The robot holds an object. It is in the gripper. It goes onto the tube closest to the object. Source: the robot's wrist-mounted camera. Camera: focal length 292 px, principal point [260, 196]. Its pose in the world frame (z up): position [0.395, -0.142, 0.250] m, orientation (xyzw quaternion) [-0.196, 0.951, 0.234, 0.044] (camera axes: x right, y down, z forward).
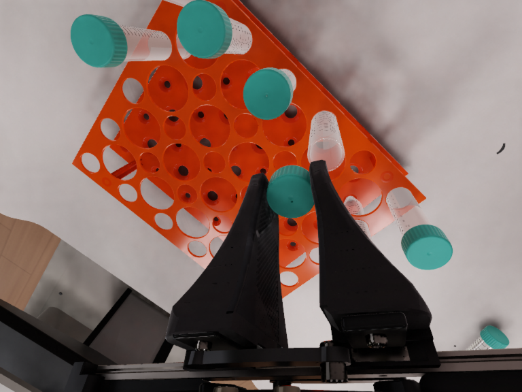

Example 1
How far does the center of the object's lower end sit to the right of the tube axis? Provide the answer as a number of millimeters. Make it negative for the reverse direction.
-13.8
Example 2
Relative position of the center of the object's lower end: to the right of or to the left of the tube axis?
Left
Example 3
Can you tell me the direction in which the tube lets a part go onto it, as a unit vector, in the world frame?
[0.00, 0.00, -1.00]
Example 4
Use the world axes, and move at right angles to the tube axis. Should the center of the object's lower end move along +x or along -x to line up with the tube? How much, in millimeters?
8.3 mm -x
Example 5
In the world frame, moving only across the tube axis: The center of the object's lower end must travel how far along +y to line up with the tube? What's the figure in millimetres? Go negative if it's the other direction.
-17.3
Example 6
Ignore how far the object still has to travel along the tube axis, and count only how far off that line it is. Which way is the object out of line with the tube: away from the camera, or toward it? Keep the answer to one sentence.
It is out of line away from the camera.
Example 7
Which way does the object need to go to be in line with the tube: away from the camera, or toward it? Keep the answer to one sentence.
It needs to go toward the camera.
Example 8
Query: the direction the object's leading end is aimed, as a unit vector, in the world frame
[0.02, -0.01, -1.00]
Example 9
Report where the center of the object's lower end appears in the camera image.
[292, 187]
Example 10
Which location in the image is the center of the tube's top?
[325, 154]
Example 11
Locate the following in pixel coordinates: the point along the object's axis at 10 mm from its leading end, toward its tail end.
[290, 196]
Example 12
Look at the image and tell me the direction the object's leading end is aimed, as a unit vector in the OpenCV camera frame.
[0.16, -0.44, 0.88]
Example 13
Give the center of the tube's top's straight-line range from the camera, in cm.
13.8 cm
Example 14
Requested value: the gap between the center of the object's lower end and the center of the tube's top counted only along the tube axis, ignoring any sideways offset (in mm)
9.4
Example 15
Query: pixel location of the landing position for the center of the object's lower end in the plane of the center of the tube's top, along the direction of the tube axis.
[293, 179]
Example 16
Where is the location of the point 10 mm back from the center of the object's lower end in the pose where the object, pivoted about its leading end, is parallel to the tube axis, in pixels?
[290, 196]
